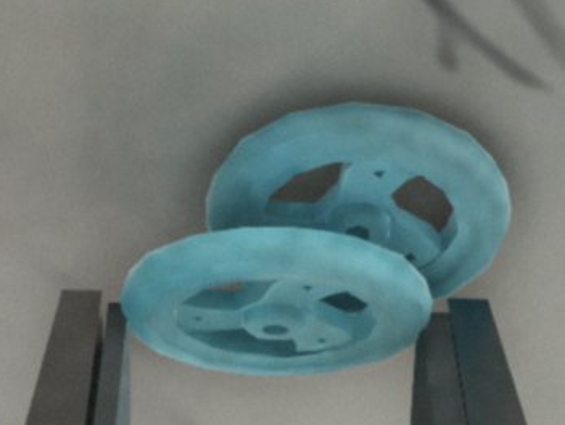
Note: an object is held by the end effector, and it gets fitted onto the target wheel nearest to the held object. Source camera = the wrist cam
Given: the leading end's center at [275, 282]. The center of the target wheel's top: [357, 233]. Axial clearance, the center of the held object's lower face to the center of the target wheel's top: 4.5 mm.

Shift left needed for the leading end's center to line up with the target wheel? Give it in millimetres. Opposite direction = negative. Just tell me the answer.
-8.1
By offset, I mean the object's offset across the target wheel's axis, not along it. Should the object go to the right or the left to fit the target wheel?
It should go to the right.
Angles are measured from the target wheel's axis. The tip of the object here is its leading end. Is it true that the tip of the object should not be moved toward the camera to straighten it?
Yes
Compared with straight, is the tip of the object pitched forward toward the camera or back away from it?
The tip is pitched forward toward the camera.
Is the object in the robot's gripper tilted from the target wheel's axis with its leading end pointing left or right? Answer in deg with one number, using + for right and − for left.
0
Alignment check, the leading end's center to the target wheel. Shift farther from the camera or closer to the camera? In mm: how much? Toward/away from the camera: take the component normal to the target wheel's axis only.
closer, 2.1 mm
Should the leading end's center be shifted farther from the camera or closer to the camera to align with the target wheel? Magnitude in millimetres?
closer, 2.1 mm
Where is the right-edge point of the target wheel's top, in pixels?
[508, 233]
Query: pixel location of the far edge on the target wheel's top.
[355, 323]
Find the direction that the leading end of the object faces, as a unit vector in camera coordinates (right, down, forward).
[0.03, -0.85, 0.52]
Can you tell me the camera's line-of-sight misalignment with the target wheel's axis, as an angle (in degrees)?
51°
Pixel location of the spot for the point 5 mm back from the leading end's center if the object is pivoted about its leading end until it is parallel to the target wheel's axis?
[275, 323]
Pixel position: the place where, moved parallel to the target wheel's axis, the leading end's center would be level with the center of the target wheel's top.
[276, 246]
